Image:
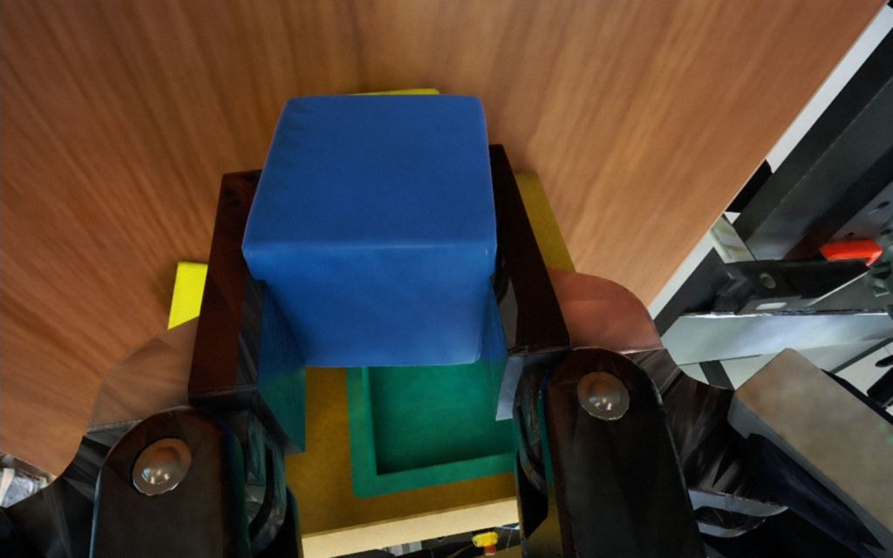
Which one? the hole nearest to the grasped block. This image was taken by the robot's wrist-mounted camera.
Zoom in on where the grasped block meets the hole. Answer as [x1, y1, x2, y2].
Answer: [170, 68, 660, 558]
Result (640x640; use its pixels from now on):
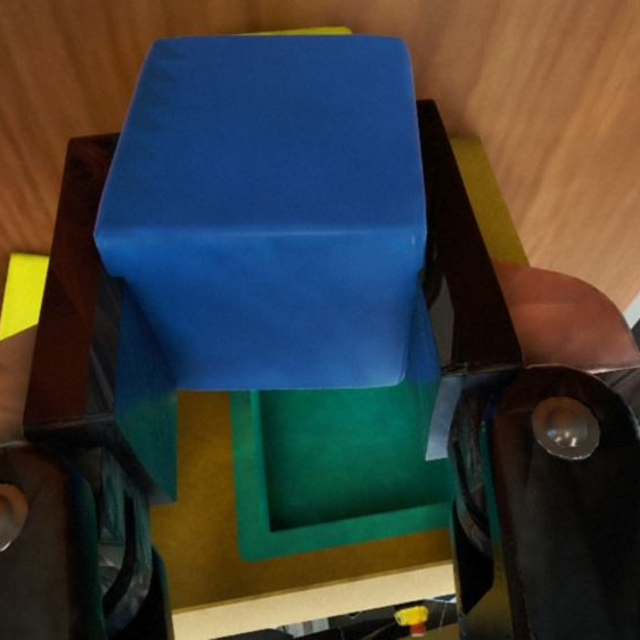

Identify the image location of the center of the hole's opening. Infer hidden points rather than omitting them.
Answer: (350, 414)

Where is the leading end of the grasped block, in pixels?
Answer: (292, 291)

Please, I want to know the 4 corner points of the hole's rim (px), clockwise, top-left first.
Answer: (246, 341), (422, 316), (470, 497), (260, 534)

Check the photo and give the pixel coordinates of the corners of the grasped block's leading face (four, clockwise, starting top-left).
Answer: (199, 209), (394, 207), (406, 392), (166, 395)

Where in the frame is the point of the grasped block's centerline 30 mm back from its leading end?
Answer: (267, 121)

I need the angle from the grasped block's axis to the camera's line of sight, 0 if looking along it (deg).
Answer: 35.3 degrees

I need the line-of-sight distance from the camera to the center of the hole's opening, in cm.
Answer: 11.8 cm

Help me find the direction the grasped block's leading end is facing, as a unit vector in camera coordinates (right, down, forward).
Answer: [0.00, 0.59, 0.81]

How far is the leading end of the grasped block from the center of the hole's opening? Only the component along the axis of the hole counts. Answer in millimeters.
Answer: 34.6 mm

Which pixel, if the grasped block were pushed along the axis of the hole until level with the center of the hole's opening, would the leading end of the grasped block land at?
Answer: (307, 396)

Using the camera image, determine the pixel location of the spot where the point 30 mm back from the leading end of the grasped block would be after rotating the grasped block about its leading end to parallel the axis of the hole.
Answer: (268, 126)

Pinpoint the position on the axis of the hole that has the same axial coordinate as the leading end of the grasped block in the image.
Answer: (348, 313)

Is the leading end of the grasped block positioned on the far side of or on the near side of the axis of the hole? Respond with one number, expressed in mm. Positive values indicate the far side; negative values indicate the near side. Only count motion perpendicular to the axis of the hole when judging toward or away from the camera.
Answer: +4.3

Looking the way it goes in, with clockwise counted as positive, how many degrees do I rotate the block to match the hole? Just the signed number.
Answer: -8.7

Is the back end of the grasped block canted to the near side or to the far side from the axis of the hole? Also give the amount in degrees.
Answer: Far side, 1.5 degrees

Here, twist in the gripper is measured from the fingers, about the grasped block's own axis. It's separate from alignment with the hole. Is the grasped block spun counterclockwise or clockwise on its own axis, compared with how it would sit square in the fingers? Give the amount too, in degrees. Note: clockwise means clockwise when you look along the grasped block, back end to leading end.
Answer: Clockwise, 8.3 degrees
